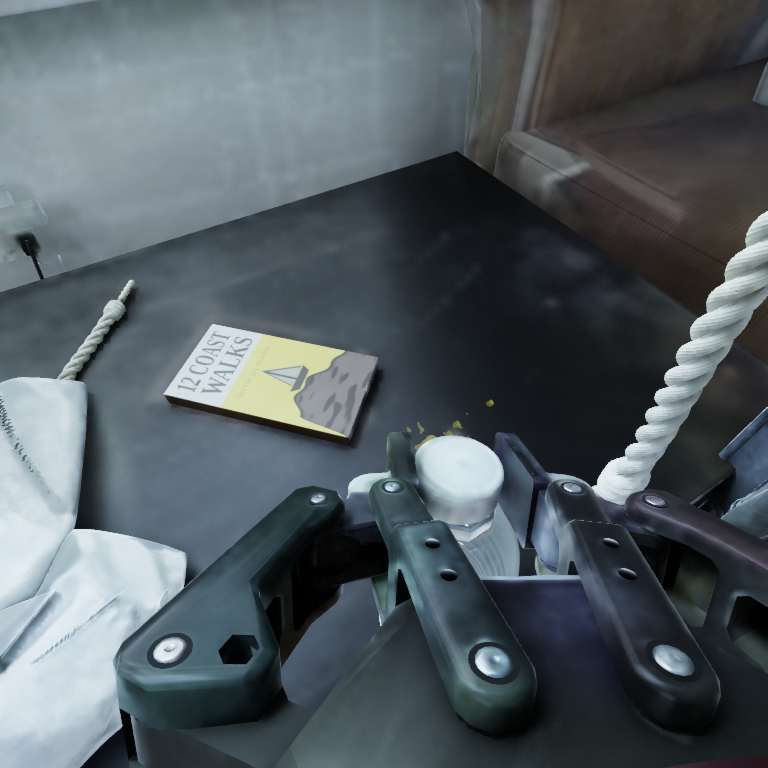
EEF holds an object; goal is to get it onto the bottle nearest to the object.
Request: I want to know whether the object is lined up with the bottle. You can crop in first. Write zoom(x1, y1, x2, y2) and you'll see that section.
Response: zoom(340, 430, 520, 610)
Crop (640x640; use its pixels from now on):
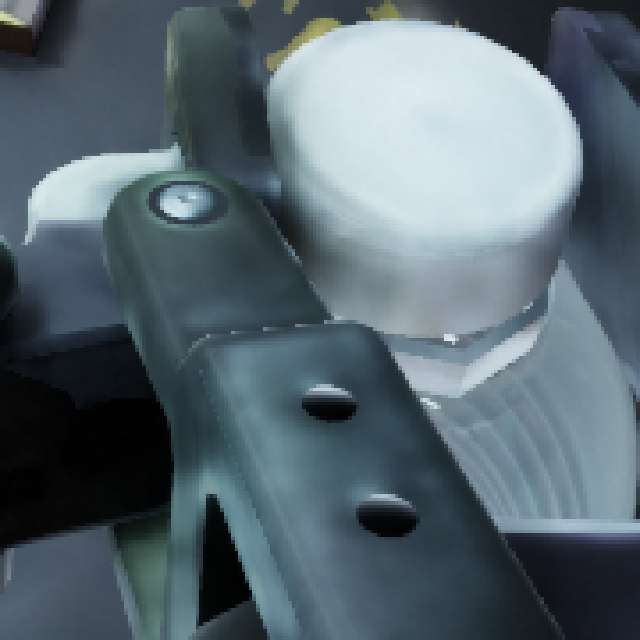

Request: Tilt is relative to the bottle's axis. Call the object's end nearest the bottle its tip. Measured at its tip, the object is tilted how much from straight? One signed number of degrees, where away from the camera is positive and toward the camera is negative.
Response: -15°

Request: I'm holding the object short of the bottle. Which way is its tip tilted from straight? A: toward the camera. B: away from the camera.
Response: A

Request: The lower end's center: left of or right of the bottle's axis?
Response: Left
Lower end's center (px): [405, 210]
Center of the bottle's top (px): [432, 243]
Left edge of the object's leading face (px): [254, 172]
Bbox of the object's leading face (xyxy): [250, 99, 563, 339]
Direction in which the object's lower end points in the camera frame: [-0.03, 0.81, 0.59]
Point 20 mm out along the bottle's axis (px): [458, 143]
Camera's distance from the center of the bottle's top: 17.0 cm
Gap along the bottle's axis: 4.2 mm
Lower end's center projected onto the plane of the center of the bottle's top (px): [401, 229]
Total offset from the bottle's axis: 3.2 mm
